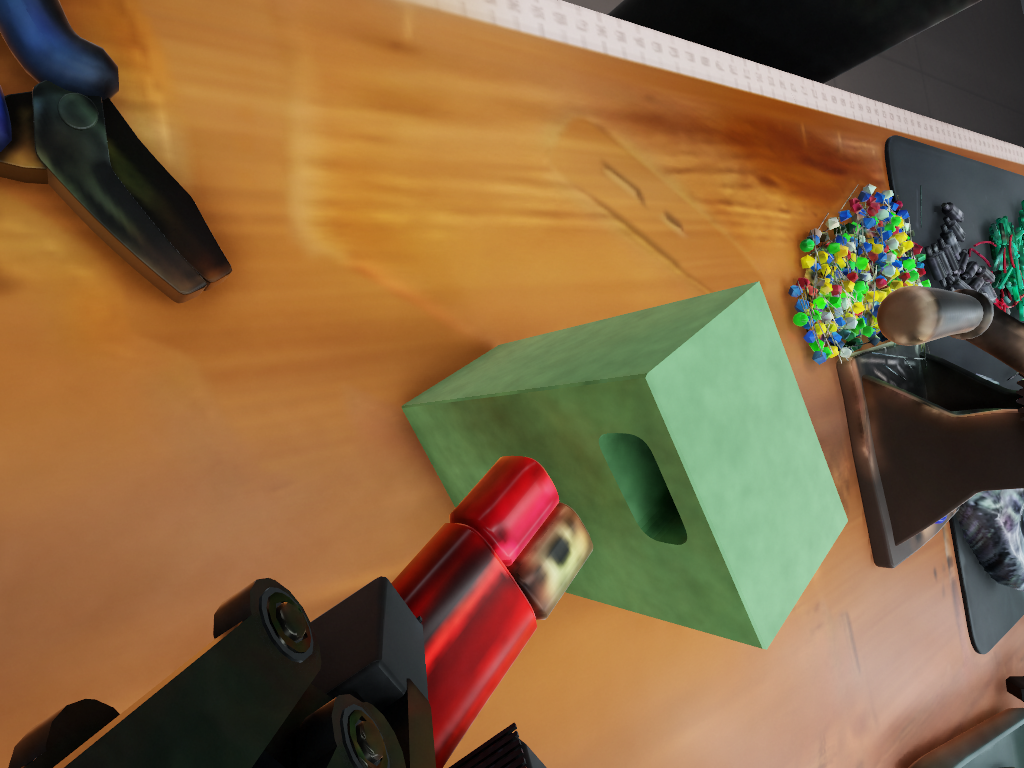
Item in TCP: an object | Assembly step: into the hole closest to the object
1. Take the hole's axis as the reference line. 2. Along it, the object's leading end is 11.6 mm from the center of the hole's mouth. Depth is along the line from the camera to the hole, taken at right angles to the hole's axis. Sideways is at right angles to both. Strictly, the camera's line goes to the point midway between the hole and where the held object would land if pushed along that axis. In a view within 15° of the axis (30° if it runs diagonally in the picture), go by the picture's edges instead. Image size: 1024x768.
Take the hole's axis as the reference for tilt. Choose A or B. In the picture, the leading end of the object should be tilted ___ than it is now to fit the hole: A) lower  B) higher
A

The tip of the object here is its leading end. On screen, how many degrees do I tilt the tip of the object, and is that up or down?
9°, down

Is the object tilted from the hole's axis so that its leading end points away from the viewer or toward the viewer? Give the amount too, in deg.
1° away

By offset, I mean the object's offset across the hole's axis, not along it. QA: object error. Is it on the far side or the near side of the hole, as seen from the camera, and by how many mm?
Far side, 4 mm

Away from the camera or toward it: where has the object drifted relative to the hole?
Away from it

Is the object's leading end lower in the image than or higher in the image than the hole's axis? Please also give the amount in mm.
9 mm higher

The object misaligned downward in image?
No

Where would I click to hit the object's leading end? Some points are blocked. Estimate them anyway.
(551, 499)

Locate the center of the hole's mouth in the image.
(642, 489)

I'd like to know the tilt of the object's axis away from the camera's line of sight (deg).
59

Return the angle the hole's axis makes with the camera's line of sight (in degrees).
53

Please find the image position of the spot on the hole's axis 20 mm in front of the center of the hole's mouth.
(566, 566)

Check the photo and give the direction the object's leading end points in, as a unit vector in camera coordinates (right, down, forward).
[0.57, -0.57, 0.59]

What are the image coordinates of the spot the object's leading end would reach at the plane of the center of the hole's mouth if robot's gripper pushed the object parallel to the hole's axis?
(594, 460)
